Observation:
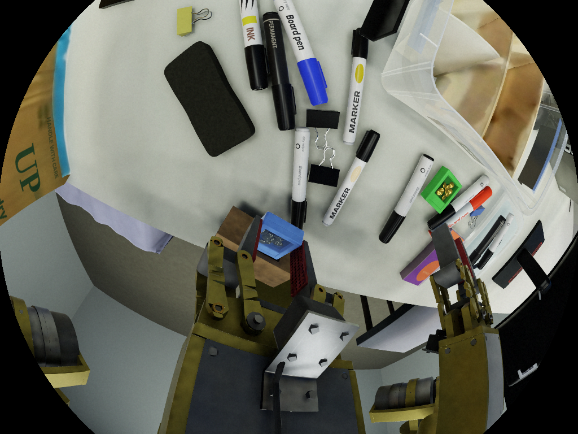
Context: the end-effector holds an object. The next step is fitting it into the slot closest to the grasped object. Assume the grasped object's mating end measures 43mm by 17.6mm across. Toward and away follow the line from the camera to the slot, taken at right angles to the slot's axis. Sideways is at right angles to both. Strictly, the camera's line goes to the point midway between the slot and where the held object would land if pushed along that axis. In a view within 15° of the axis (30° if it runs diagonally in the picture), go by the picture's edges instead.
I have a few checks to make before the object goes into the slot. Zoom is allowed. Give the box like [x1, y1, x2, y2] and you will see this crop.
[220, 180, 320, 280]
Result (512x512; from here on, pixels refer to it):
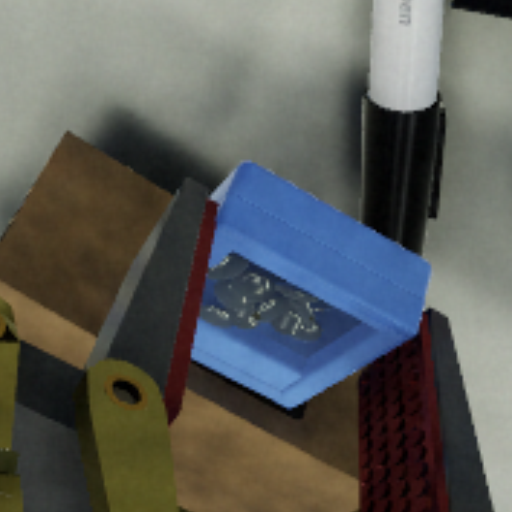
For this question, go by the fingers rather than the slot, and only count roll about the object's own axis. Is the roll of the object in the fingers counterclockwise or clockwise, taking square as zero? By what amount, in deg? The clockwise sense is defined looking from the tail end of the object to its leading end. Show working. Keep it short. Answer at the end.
Across its leading end, its midline runs from (135, 293) to (301, 379)
Square in the fingers, that would run from (135, 295) to (301, 378)
So it's rolled about 1° clockwise
So: 1 deg clockwise
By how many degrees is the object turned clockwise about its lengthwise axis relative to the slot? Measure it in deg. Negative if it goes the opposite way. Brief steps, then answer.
Across its leading end, its midline runs from (135, 293) to (301, 379)
Matched to the slot, that would run from (136, 291) to (300, 381)
So it's rolled about 1° counterclockwise
So: -1
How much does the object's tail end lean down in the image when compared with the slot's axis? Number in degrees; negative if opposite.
1
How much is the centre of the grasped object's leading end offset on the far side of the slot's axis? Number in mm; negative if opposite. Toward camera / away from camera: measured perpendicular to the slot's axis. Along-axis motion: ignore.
-3.1
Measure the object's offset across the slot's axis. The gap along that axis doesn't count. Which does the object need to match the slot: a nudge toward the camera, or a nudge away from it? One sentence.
It needs a nudge away from the camera.
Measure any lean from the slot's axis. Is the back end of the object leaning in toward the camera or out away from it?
toward
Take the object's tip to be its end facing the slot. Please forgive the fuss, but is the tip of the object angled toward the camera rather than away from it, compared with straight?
No
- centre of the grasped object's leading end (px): (219, 338)
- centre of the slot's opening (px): (230, 345)
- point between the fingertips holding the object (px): (290, 297)
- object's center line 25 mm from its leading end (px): (266, 300)
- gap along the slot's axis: 2.7 mm
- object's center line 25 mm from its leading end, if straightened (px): (274, 288)
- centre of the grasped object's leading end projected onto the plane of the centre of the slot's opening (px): (214, 342)
